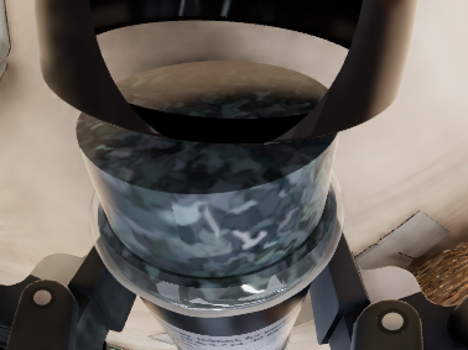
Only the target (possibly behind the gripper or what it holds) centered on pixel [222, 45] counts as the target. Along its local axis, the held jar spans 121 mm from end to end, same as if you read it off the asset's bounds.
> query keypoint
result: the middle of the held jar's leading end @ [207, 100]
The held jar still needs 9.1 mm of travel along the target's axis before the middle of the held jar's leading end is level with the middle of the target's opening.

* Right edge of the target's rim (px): [354, 53]

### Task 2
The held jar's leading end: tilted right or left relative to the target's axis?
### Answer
Left

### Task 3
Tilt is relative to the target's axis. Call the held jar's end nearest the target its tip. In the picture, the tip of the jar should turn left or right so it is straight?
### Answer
right

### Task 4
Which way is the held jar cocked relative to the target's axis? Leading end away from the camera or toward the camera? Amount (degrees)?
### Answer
0.4 degrees away

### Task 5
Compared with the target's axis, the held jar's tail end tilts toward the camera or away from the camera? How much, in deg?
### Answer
0.4 degrees toward
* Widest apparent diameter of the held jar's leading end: 266 px
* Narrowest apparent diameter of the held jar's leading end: 131 px
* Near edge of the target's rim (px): [225, 119]
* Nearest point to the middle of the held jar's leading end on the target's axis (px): [219, 101]
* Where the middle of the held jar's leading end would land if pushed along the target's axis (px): [209, 44]
